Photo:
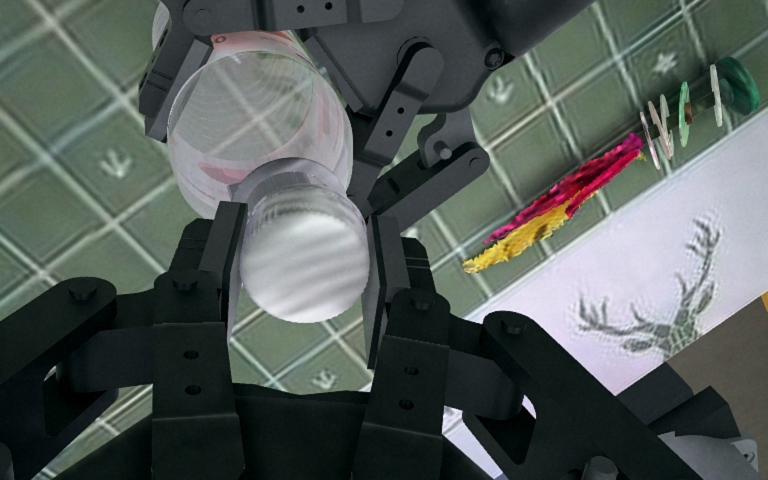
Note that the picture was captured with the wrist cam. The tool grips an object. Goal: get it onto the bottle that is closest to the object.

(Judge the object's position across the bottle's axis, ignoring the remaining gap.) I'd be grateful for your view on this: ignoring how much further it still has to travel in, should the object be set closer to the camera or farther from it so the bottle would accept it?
farther
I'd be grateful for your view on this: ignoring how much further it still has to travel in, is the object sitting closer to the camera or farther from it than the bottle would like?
closer
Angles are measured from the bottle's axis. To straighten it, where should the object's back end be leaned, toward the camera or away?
It should be leaned away from the camera.
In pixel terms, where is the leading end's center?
(306, 238)
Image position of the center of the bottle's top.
(290, 214)
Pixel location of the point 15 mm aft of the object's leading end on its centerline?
(304, 269)
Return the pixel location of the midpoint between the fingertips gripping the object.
(305, 253)
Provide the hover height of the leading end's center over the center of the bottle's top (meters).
0.0198 m
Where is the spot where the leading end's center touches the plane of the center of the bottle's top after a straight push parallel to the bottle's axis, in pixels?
(292, 204)
